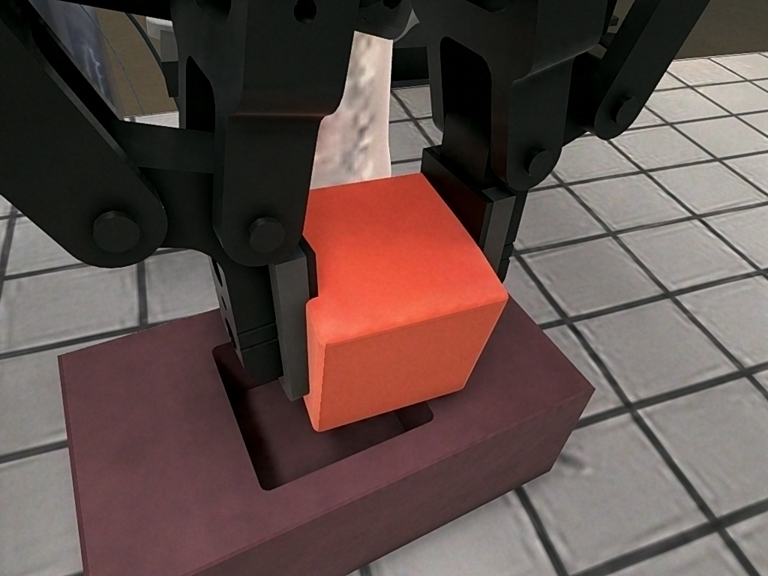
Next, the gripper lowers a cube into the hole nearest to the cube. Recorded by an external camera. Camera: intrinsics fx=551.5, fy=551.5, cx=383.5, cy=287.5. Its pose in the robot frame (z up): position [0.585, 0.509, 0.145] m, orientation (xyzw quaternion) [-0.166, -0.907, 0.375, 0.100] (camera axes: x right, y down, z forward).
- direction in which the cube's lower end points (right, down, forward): [-0.13, 0.62, 0.78]
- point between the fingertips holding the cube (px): [371, 314]
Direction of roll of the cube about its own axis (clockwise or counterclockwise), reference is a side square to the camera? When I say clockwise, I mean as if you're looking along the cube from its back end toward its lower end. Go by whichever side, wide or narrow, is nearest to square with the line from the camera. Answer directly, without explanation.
counterclockwise
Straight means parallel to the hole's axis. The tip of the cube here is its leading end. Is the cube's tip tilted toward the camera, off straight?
No.
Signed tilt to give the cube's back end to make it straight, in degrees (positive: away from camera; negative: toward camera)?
+7.3°
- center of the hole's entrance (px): [318, 382]
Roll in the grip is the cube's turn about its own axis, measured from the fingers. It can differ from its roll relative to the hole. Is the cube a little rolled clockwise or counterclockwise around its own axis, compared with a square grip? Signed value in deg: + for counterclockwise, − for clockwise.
-6.5
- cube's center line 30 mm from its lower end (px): [381, 260]
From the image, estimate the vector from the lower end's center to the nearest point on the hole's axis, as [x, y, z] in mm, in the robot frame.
[12.7, 3.8, 0.0]
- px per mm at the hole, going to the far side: 3.6
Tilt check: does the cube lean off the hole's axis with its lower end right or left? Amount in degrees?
left, 3.8°
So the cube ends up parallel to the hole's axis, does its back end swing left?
yes
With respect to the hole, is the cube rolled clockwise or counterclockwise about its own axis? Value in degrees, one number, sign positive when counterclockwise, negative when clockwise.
-5.3
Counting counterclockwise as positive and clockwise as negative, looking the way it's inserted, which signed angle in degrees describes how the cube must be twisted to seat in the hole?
5.3°
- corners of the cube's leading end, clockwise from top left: [272, 302], [406, 273], [465, 390], [314, 435]
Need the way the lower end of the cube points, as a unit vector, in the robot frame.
[0.02, -0.14, -0.99]
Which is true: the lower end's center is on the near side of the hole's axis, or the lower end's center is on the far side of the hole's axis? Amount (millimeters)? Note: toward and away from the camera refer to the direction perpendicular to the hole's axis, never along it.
far side, 7.8 mm
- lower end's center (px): [365, 344]
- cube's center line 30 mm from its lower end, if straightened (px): [370, 246]
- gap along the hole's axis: 3.7 mm
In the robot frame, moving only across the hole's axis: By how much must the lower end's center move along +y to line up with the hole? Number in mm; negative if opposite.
3.8
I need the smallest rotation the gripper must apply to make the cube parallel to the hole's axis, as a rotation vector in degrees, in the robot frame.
[8, 1, 0]
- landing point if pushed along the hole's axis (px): [365, 354]
